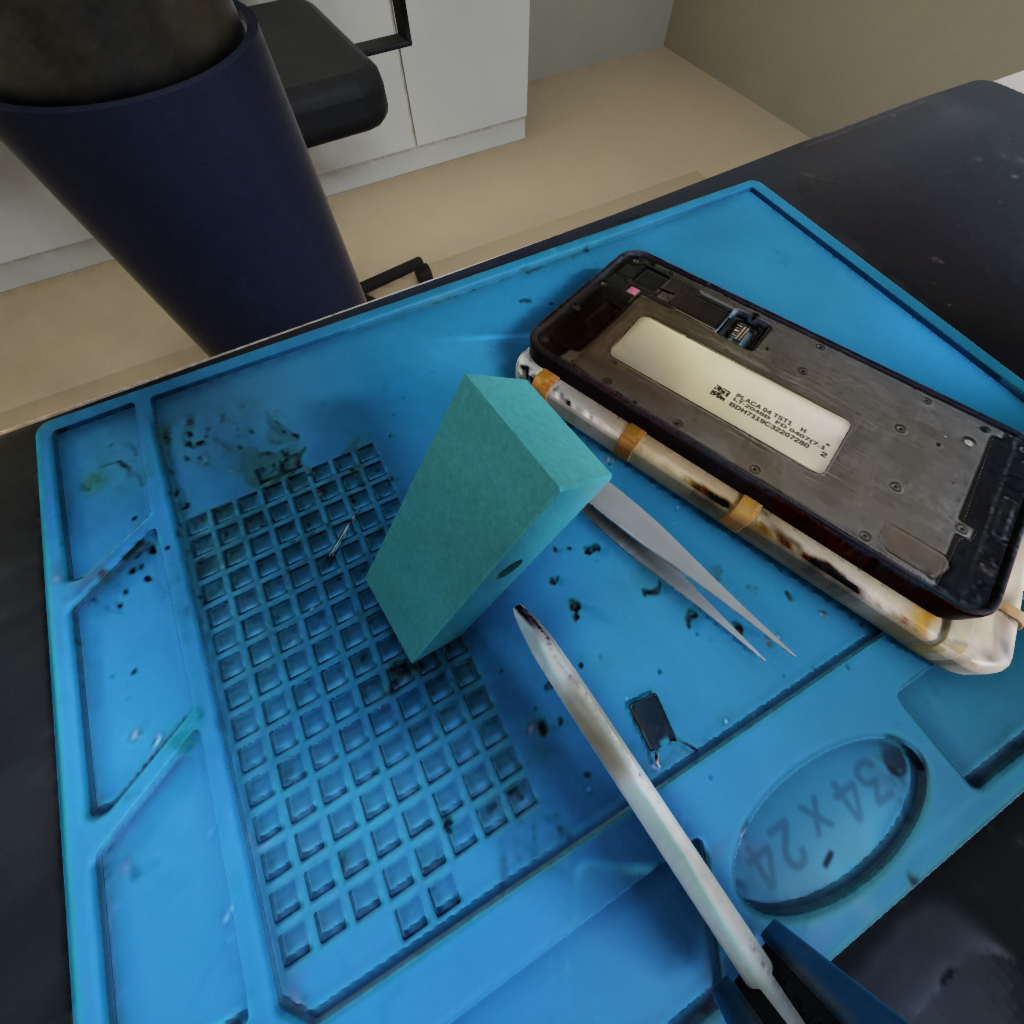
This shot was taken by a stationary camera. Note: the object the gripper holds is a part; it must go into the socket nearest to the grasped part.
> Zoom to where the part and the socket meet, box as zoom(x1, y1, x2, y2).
zoom(440, 550, 610, 720)
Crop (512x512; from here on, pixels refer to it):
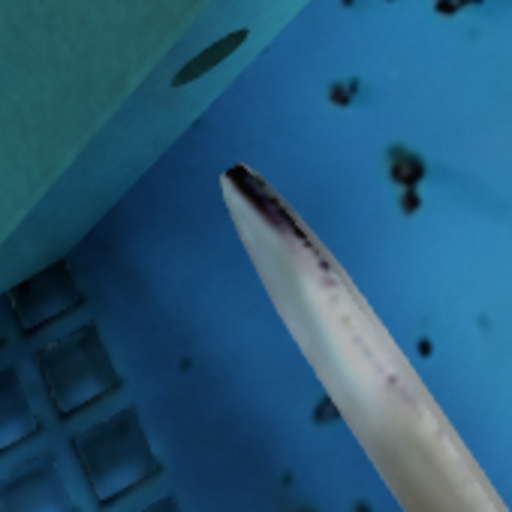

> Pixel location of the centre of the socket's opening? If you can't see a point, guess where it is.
(210, 58)

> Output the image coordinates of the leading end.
(229, 168)

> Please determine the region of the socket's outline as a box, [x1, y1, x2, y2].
[170, 28, 249, 87]

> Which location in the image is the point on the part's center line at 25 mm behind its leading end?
(429, 471)

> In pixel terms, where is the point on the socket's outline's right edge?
(249, 29)

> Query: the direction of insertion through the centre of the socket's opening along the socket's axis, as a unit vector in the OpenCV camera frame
[-0.57, -0.76, 0.32]

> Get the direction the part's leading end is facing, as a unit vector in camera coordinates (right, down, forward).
[-0.56, -0.80, 0.20]

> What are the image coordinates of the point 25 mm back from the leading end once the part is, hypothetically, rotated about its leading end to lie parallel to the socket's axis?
(441, 476)

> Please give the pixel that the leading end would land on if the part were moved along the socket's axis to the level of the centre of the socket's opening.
(185, 104)

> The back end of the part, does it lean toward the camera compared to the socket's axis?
no

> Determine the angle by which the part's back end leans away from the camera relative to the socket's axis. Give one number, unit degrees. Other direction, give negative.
7

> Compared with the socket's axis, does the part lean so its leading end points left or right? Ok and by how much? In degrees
right, 1 degree

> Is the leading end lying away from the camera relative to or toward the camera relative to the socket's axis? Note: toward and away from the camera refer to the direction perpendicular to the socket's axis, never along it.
away

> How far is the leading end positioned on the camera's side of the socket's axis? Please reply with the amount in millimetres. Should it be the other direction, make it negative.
-9

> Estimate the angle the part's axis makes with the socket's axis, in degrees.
7 degrees
